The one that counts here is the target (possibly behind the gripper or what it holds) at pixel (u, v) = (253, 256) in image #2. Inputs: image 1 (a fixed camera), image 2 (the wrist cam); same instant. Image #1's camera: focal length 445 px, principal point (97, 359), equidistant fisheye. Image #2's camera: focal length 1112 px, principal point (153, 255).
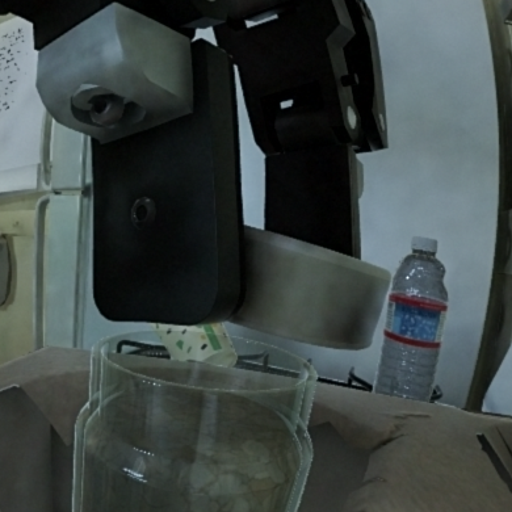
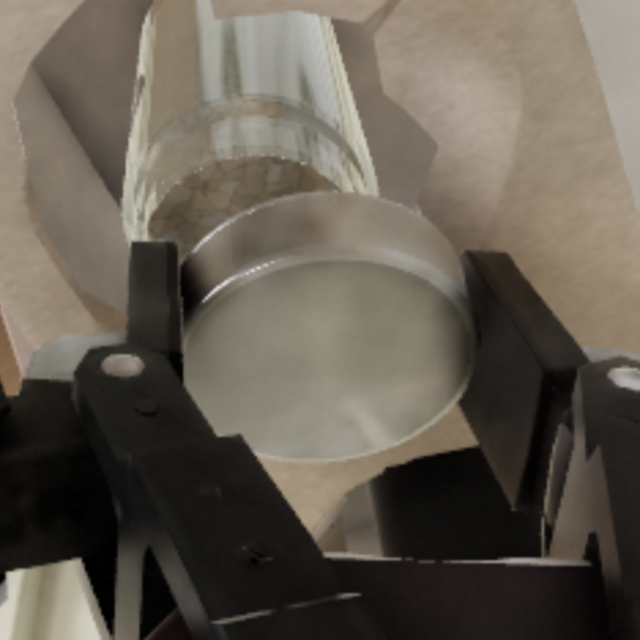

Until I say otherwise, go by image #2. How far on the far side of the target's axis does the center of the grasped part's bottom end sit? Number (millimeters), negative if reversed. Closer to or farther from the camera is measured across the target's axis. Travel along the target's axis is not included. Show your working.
Image #2: leading end at (315, 305), target at (253, 256)
Image #1: leading end at (252, 302), target at (205, 354)
Let g be the gap along the axis, d the offset away from image #2's camera, and s the offset to the right in image #2
s ≈ 8.5 mm
In image #2 it looks 8.2 mm out along the axis: 0.53 g + 0.85 d - 0.04 s = 8.2
In image #1 it looks 10.2 mm out along the axis: 0.97 g - 0.1 d + 0.22 s = 10.2
Solving: g = 9.0 mm, d = 4.4 mm
Answer: 4.4

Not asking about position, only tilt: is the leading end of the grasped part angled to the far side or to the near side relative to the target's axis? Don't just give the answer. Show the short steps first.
Leading end at (315, 305)
10 mm back along its center line: (323, 353)
If it were straight, that would be at (321, 345)
The difference has a component of 8.9 px to the far side
At about 5.55 px/mm, that's 8.9 / 5.55 = 1.6 mm
Its rear end leans asin(1.6 / 10) = 9° that way, so its leading end points to the near side
Answer: near side

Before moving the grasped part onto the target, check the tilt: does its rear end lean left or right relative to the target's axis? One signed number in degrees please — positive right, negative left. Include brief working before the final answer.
Leading end at (315, 305)
10 mm back along its center line: (323, 353)
If it were straight, that would be at (321, 345)
The difference has a component of 0.7 px right
At about 6.96 px/mm, that's 0.7 / 6.96 = 0.1 mm
Its rear end leans asin(0.1 / 10) = 1° that way, so its leading end points left
Answer: 1

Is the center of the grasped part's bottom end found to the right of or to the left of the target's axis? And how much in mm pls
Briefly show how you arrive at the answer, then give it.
Leading end at (315, 305), target at (253, 256)
Gap along the axis ≈ 9.0 mm
Pushed straight on, it lands at (309, 273)
Its miss has a component of 53.9 px right
Scale that way ≈ 6.35 px/mm
Offset = 53.9 / 6.35 = 8.5 mm
Answer: right, 8.5 mm
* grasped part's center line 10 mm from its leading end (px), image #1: (267, 248)
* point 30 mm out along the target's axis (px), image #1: (220, 175)
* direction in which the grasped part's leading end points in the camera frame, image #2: [-0.01, -0.66, 0.76]
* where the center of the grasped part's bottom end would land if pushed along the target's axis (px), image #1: (246, 351)

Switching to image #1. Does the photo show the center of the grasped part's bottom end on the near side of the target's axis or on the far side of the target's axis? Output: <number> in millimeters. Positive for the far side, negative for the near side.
6.3

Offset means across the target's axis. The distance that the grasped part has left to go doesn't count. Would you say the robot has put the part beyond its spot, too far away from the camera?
Yes
